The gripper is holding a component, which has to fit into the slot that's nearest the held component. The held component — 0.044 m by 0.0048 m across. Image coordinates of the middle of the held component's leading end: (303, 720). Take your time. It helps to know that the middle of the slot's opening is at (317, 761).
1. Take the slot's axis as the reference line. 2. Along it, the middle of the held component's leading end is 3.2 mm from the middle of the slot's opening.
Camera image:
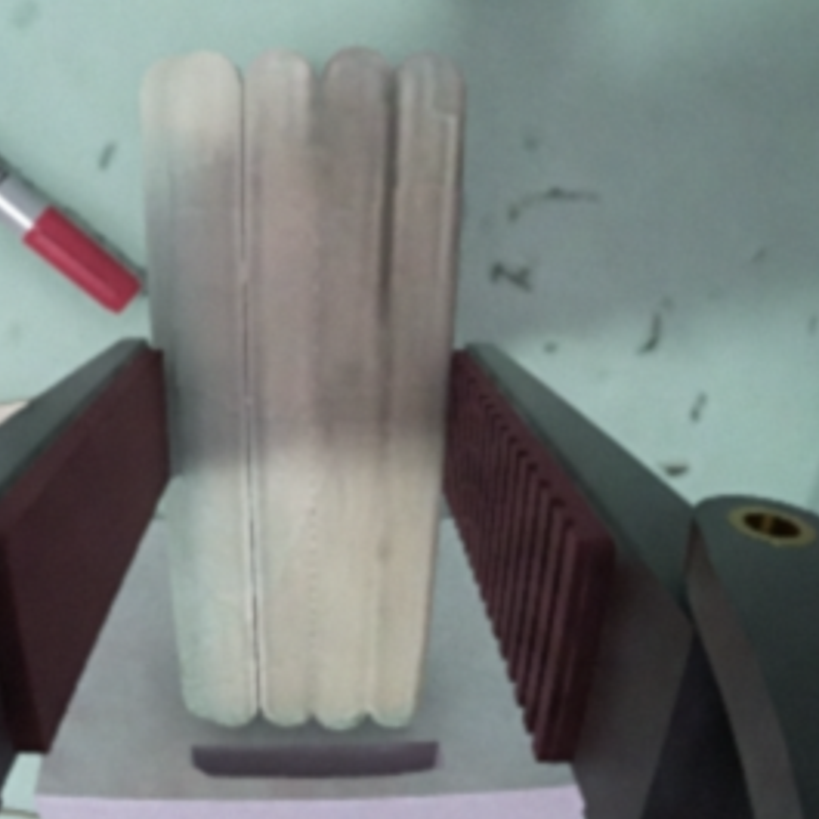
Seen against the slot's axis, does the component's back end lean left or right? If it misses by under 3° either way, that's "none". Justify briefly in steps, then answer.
Leading end at (303, 720)
50 mm back along its center line: (302, 480)
If it were straight, that would be at (309, 500)
The difference has a component of 8.4 px left
At about 6.57 px/mm, that's 8.4 / 6.57 = 1.3 mm
Its back end leans asin(1.3 / 50) = 1° that way, so its leading end points right
So: none
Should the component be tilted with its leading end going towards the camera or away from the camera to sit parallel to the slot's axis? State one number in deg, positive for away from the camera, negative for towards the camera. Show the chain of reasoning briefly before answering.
If it were straight, the component would be seen about 40° from end-on
It's seen about 47° from end-on
Its back end leans 47 - 40 = 7° away from the camera, so its leading end points towards the camera
So: 7
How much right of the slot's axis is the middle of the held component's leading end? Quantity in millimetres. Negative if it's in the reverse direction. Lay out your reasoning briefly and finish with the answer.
Leading end at (303, 720), slot at (317, 761)
Gap along the axis ≈ 3.2 mm
Pushed straight in, it lands at (302, 731)
Its miss has a component of 15.5 px left
Scale that way ≈ 5.34 px/mm
Offset = 15.5 / 5.34 = 2.9 mm
So: -2.9
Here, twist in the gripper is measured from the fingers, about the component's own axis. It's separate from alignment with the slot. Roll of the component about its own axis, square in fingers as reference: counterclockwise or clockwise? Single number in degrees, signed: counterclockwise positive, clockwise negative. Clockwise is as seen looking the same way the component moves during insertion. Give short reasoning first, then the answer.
Across its leading end, its midline runs from (196, 718) to (410, 721)
Square in the fingers, that would run from (196, 718) to (410, 720)
So it's rolled about 0°
So: 0
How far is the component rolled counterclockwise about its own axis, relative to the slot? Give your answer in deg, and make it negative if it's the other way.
-3
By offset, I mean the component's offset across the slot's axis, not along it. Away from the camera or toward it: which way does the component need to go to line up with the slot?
toward
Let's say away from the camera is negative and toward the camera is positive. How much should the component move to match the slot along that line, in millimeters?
+7.1 mm
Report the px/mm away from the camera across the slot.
4.2
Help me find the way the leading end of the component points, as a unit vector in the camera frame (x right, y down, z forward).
[-0.01, 0.89, 0.46]
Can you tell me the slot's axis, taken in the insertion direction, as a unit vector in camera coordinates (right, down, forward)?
[-0.03, 0.82, 0.57]
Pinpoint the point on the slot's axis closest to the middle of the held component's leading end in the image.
(317, 750)
